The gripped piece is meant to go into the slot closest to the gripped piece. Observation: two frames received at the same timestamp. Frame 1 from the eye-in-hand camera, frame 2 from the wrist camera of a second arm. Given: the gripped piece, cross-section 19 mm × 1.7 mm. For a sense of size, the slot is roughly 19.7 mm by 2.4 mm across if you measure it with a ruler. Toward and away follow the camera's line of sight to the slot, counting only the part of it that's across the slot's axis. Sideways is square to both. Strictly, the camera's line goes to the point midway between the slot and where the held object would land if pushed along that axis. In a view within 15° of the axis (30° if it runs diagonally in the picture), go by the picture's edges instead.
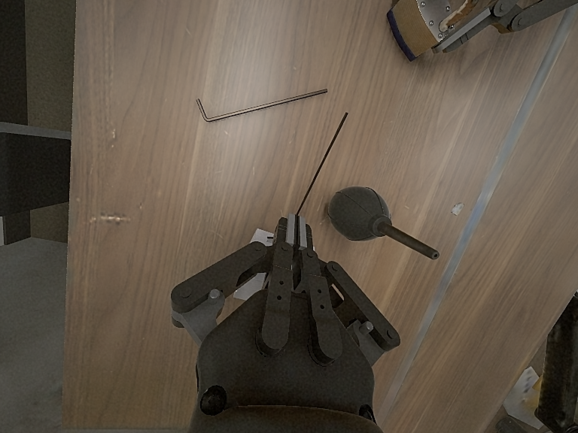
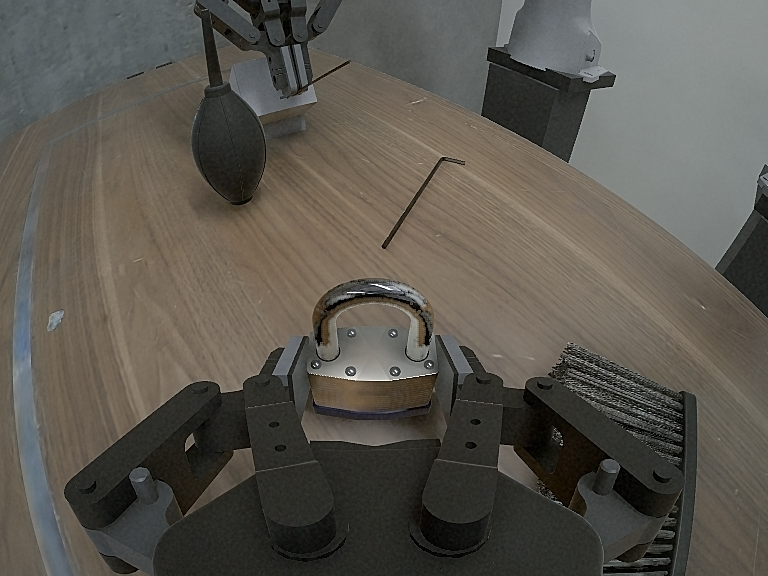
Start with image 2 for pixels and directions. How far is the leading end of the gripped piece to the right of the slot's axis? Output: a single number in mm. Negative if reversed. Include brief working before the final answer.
Leading end at (295, 93), slot at (290, 95)
Gap along the axis ≈ 5.9 mm
Pushed straight in, it lands at (293, 95)
Its miss has a component of 3.1 px to the right
Scale that way ≈ 1.15 px/mm
Offset = 3.1 / 1.15 = 2.7 mm
So: +2.7
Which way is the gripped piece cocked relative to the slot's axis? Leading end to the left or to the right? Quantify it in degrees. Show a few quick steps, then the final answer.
Leading end at (295, 93)
50 mm back along its center line: (317, 80)
If it were straight, that would be at (311, 74)
The difference has a component of 6.6 px to the right
At about 1.36 px/mm, that's 6.6 / 1.36 = 4.9 mm
Its back end leans asin(4.9 / 50) = 6° that way, so its leading end points to the left
So: 6° left
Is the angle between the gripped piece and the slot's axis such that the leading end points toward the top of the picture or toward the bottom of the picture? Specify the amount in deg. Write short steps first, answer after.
Leading end at (295, 93)
50 mm back along its center line: (317, 80)
If it were straight, that would be at (311, 74)
The difference has a component of 4.8 px toward the bottom of the picture
At about 1.27 px/mm, that's 4.8 / 1.27 = 3.8 mm
Its back end leans asin(3.8 / 50) = 4° that way, so its leading end points toward the top of the picture
So: 4° up
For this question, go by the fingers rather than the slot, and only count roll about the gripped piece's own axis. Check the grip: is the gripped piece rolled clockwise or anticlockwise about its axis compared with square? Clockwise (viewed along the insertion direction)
anticlockwise
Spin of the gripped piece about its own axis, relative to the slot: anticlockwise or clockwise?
anticlockwise
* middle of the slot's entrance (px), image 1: (276, 243)
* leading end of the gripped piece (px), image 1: (276, 239)
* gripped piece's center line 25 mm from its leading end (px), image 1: (284, 220)
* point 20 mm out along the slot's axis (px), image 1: (284, 231)
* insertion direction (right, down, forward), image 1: [-0.39, 0.62, 0.68]
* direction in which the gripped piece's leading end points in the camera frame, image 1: [-0.33, 0.71, 0.62]
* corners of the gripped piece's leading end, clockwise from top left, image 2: (285, 97), (304, 87), (304, 89), (286, 99)
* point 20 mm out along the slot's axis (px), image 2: (296, 88)
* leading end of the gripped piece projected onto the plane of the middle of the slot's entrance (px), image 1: (274, 242)
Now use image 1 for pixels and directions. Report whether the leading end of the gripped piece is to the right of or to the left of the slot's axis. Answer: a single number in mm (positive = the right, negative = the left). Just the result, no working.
-2.7
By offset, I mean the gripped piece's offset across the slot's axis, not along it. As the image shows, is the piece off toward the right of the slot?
No
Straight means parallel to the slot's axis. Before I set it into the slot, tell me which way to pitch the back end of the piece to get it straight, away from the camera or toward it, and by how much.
Toward the camera by 4°
